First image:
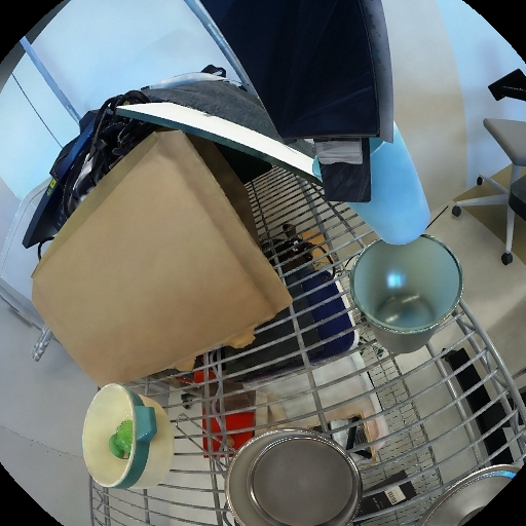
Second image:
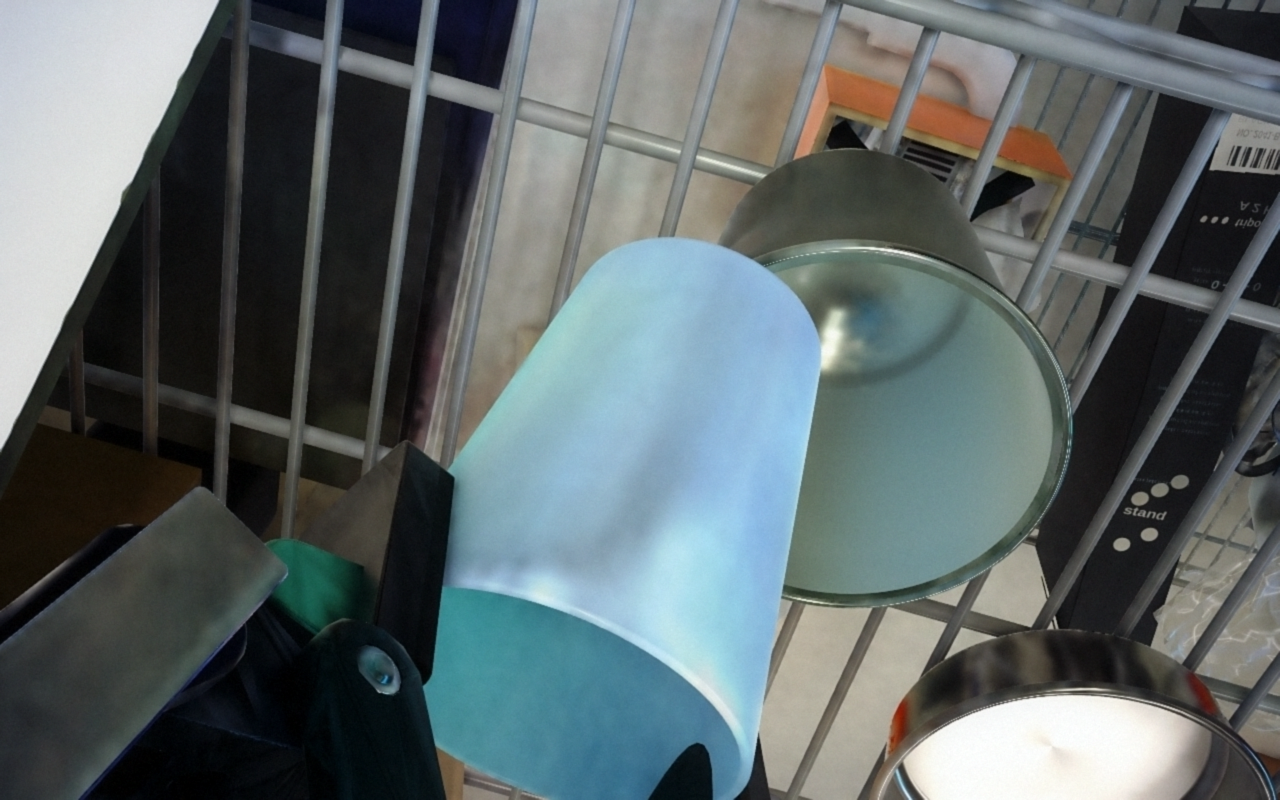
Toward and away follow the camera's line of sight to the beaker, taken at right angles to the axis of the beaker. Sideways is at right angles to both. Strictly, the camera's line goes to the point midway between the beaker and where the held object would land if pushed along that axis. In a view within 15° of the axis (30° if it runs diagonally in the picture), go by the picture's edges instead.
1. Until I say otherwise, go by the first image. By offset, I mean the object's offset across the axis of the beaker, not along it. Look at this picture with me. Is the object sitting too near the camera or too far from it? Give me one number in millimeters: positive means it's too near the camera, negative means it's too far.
-36 mm

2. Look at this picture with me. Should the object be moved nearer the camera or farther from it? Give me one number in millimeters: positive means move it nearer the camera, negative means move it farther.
+36 mm

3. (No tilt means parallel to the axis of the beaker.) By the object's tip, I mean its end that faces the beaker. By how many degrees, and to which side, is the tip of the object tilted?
18° to the right

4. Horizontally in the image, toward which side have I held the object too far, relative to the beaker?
The left.

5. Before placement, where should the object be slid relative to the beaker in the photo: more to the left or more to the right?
It should be slid more to the right.
